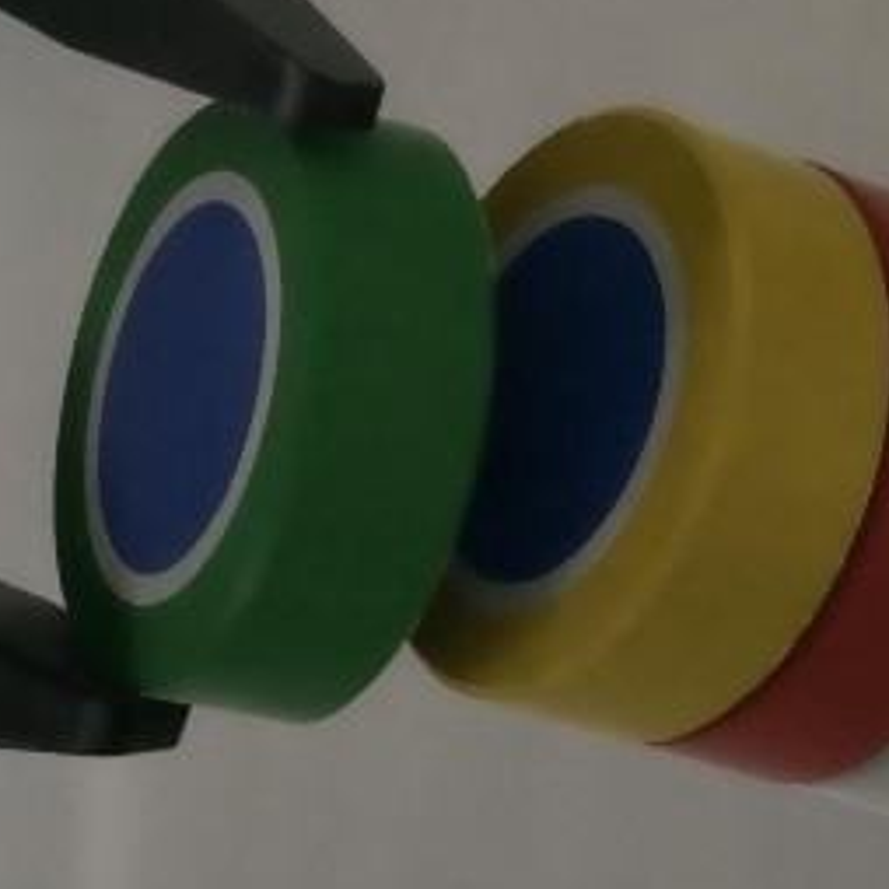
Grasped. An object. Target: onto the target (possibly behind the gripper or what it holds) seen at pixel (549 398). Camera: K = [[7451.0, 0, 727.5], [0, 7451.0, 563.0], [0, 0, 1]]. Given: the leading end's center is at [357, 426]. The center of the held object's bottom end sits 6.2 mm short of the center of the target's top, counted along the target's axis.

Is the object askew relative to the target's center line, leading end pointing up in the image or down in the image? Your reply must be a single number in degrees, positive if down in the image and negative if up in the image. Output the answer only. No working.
-5
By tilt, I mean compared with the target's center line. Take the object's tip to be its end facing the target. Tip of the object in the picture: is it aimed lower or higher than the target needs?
higher
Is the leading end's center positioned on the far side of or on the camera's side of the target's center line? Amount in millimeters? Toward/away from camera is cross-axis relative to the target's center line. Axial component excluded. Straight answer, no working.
Far side, 11.6 mm
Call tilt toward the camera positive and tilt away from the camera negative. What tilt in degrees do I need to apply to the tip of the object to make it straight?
-7°
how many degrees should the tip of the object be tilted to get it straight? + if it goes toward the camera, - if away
-7°
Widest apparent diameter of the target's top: 618 px
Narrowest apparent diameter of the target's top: 334 px
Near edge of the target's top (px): [716, 450]
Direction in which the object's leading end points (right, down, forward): [0.87, 0.18, 0.46]
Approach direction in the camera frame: [0.79, 0.25, 0.57]
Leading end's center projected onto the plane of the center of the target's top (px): [433, 450]
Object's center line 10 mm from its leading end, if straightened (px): [232, 386]
